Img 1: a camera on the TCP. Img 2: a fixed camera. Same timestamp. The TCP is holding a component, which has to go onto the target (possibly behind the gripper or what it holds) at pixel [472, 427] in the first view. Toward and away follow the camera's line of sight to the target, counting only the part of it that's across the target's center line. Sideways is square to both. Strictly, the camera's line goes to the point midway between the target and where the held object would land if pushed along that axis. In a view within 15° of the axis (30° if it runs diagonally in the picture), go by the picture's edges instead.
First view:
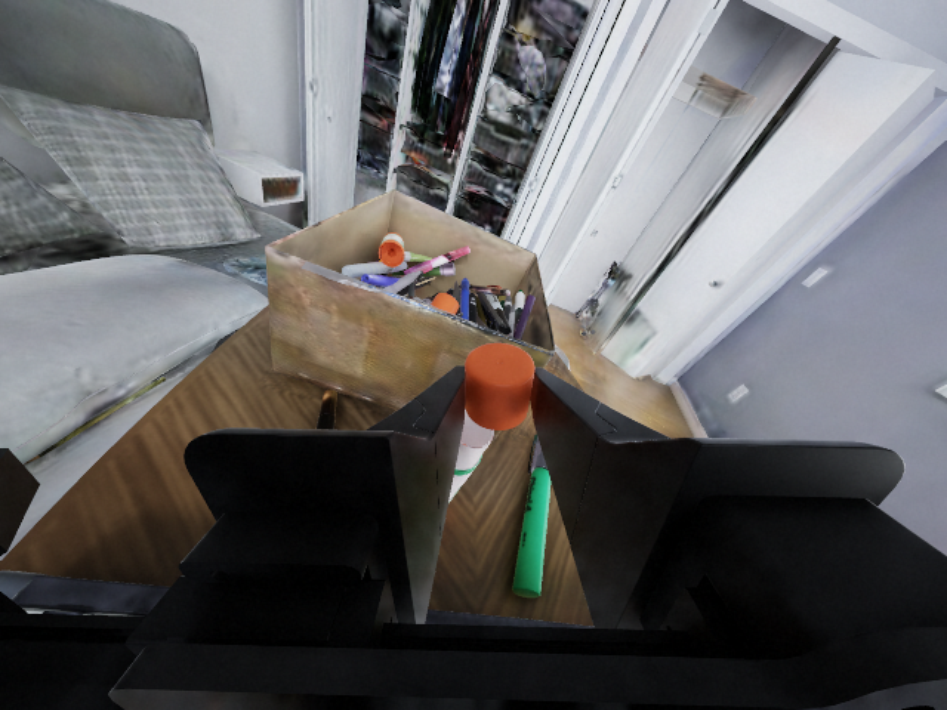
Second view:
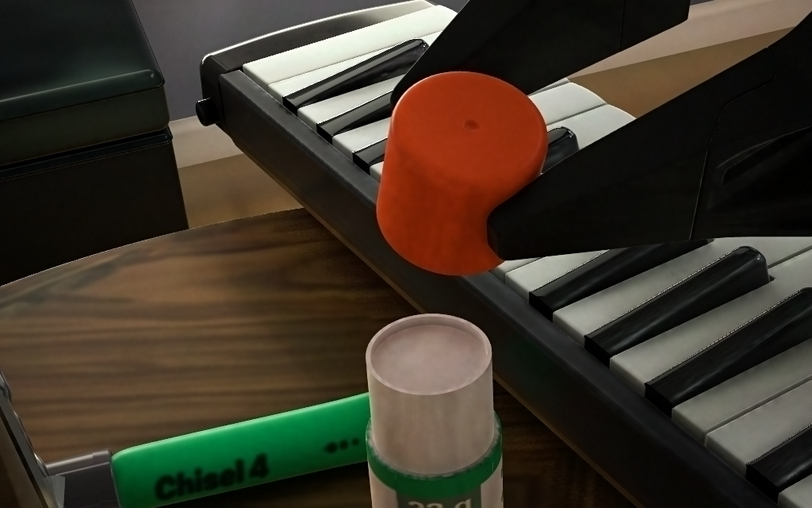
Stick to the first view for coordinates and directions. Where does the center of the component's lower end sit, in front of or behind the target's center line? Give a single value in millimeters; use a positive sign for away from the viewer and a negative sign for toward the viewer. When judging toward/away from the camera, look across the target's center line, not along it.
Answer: -5.7
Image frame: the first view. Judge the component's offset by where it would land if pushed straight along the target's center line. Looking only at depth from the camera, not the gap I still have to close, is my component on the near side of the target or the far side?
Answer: It's on the near side.
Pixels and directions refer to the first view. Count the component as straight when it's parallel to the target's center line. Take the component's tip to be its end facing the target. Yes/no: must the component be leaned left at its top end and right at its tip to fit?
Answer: no
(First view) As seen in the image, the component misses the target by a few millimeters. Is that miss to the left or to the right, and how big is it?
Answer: To the right, 3.9 mm
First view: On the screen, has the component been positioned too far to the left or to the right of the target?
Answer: It has been positioned too far to the right.
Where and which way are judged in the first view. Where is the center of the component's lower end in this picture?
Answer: [496, 405]
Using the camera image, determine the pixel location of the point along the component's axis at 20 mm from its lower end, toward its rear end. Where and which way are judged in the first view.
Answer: [499, 368]
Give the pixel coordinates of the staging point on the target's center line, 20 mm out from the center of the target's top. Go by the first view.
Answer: [487, 401]
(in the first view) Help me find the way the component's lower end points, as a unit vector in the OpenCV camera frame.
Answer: [0.00, 0.79, 0.62]
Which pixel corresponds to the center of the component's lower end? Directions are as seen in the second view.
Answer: [450, 215]
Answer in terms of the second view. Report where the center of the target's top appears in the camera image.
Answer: [428, 352]
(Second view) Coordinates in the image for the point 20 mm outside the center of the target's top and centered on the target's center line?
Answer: [423, 263]
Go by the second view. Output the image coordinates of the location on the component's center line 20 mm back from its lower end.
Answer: [468, 138]
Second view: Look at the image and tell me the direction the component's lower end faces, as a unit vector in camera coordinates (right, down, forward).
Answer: [-0.11, 0.59, 0.80]
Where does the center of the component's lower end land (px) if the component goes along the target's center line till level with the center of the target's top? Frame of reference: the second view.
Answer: [456, 335]
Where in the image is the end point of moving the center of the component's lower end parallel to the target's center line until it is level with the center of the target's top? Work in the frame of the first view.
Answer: [473, 439]
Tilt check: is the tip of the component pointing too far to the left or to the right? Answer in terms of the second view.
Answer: left
